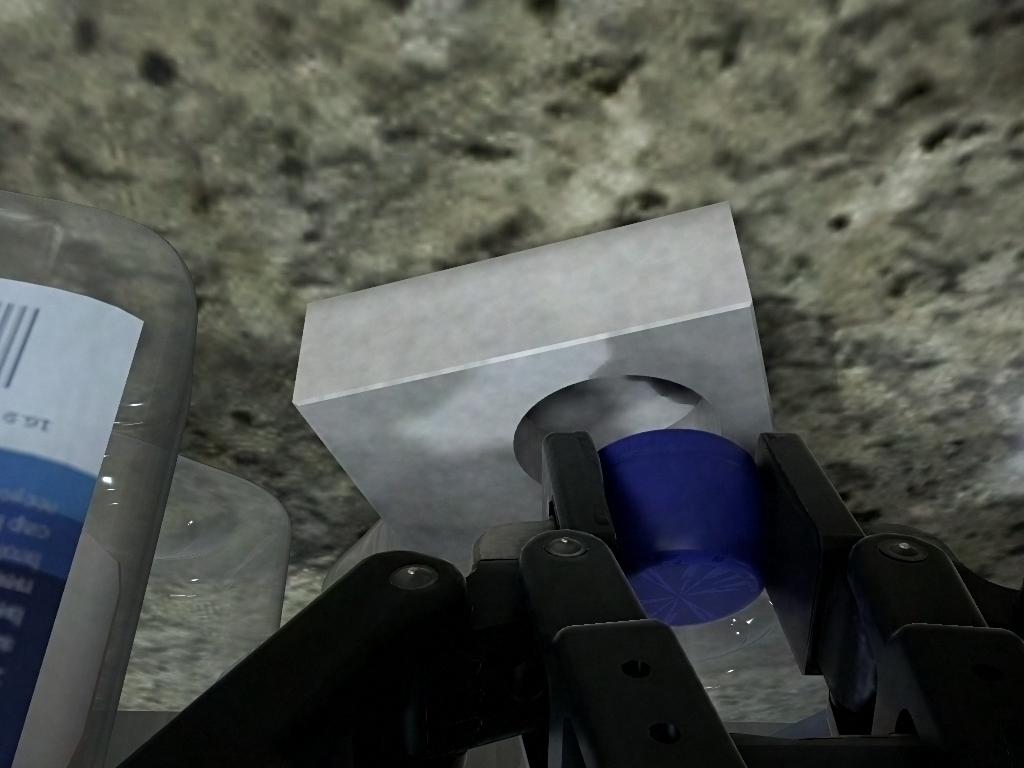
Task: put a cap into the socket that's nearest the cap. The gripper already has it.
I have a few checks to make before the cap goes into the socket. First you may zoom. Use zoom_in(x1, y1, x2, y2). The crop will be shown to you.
zoom_in(390, 248, 910, 768)
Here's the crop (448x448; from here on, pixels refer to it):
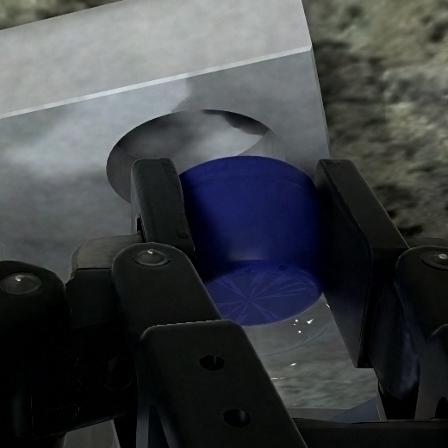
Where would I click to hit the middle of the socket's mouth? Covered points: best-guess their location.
[195, 167]
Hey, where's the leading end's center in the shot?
[236, 195]
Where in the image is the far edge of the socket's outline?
[202, 215]
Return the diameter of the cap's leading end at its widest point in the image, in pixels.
155
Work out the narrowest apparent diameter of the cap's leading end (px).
81
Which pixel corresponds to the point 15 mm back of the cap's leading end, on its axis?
[244, 264]
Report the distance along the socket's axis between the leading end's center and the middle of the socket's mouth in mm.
8.4 mm
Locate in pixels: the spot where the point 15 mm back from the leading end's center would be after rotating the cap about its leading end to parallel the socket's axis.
[246, 262]
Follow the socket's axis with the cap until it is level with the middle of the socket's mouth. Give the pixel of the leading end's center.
[232, 161]
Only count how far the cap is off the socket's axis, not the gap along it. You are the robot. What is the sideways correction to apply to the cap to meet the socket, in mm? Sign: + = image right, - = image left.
-7.5 mm
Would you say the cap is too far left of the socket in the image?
No
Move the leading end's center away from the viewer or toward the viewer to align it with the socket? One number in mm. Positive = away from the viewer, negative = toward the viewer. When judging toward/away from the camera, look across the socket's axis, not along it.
0.6
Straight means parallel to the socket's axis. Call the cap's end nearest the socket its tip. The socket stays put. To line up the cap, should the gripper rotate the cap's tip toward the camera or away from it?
Rotate the tip 3° away from the camera.
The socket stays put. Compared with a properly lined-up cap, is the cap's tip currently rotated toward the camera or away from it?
The tip is rotated 3° toward the camera.
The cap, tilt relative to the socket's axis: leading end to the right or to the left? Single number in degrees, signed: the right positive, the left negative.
1
